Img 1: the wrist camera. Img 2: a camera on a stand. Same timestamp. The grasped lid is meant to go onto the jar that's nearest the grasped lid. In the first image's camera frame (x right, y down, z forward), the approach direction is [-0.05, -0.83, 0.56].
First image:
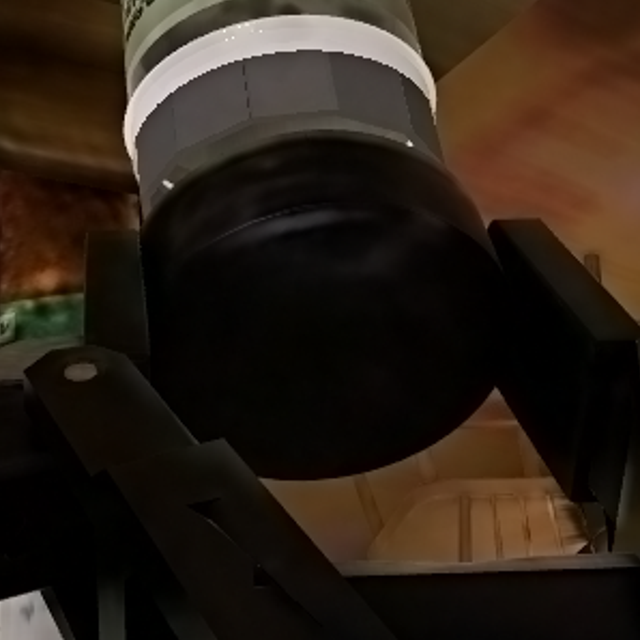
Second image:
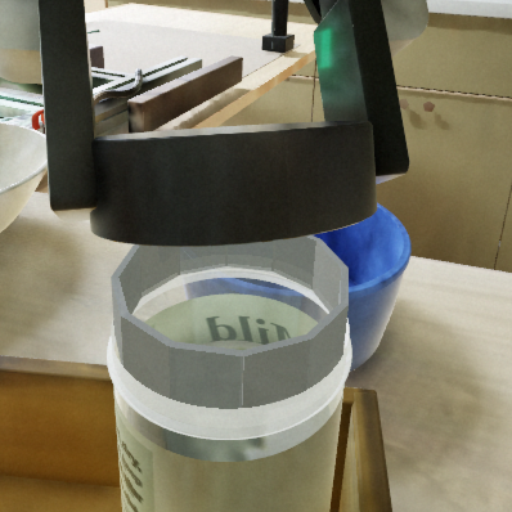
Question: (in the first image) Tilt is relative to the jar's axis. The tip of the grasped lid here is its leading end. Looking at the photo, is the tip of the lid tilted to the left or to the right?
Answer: To the left.

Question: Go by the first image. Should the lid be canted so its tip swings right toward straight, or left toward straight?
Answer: Right

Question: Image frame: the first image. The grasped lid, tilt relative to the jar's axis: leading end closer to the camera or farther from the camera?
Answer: Farther

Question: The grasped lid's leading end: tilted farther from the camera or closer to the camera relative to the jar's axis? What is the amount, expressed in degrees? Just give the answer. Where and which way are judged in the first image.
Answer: 18.2° farther

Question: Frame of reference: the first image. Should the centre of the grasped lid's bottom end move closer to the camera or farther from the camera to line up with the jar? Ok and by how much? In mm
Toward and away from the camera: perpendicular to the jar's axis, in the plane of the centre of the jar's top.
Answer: 0.1 mm farther

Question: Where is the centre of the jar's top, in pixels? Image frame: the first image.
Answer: (291, 206)

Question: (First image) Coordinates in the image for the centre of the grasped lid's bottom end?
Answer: (305, 278)

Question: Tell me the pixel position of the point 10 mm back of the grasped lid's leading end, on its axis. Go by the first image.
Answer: (316, 326)

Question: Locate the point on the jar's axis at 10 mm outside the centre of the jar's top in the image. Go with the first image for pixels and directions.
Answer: (300, 263)

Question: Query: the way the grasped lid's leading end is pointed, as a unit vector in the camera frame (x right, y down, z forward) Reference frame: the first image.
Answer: [-0.04, -0.61, 0.79]

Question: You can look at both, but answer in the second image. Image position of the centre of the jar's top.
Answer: (233, 272)

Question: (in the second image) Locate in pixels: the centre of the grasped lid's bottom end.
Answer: (236, 213)

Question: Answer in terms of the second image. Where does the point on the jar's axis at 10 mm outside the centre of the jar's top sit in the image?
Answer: (234, 226)

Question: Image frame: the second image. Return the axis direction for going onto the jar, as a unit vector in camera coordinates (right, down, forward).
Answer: [-0.05, 0.94, 0.34]

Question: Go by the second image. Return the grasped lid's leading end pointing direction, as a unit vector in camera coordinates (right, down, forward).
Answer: [0.06, 1.00, 0.05]

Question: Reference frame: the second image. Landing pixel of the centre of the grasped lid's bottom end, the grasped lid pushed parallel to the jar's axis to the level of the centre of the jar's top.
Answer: (234, 271)

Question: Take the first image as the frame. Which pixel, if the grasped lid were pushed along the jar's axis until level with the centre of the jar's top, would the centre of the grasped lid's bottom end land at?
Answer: (293, 205)
